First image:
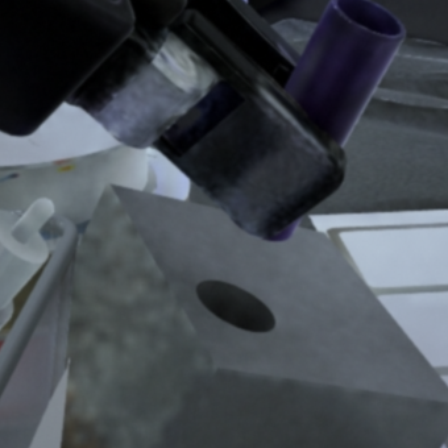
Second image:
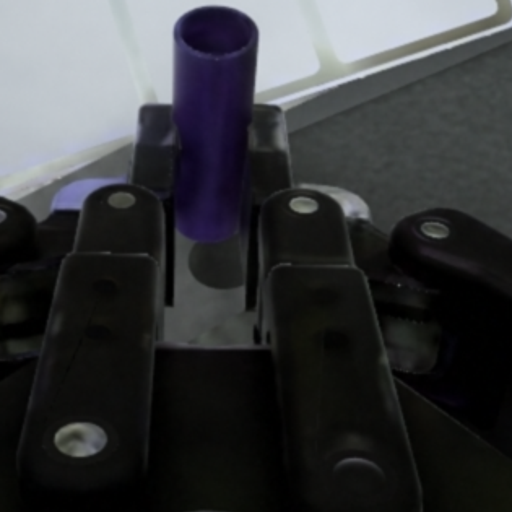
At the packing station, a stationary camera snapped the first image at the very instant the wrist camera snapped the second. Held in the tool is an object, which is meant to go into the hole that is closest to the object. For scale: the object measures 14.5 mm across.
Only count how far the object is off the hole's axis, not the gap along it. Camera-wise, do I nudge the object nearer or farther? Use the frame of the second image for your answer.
farther
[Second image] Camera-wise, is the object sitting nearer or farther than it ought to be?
nearer
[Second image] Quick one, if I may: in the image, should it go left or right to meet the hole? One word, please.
right
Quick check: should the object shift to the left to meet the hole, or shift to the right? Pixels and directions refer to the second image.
It should shift to the right.
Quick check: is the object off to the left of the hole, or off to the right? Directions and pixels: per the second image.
It's off to the left.
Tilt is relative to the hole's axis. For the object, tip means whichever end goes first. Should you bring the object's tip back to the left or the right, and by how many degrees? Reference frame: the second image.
The right, 10°
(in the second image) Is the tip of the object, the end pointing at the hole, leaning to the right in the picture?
No
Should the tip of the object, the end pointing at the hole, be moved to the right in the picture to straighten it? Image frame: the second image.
Yes
